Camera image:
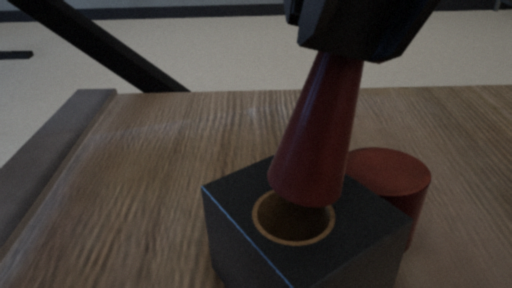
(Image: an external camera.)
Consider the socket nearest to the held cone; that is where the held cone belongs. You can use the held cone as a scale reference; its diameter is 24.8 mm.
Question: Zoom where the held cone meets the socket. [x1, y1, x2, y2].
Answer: [150, 8, 430, 288]
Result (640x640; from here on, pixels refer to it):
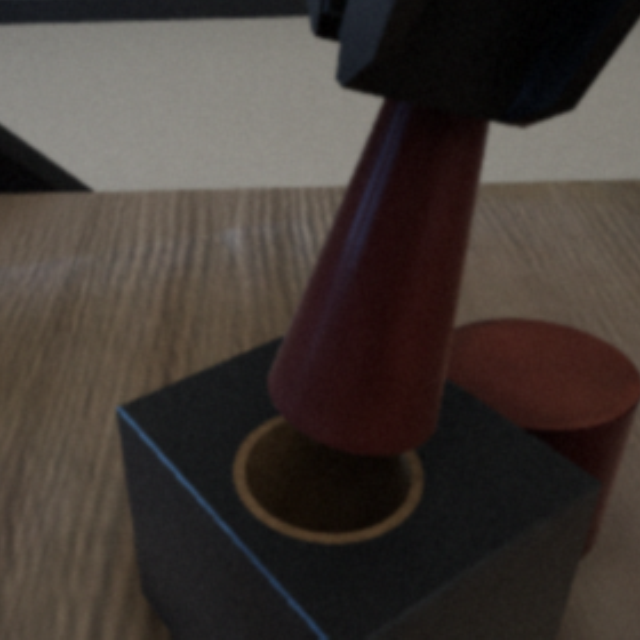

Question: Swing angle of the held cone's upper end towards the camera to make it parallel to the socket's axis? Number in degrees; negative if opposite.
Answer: +3

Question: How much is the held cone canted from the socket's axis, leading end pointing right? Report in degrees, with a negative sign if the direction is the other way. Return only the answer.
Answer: -10

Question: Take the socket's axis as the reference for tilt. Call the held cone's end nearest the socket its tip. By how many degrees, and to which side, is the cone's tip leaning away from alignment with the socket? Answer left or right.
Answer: 10 degrees, left
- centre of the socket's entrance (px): (327, 469)
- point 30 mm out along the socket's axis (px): (334, 307)
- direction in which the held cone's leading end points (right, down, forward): [-0.16, 0.83, 0.53]
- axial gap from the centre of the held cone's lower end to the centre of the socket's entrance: 14 mm
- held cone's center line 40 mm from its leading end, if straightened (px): (368, 135)
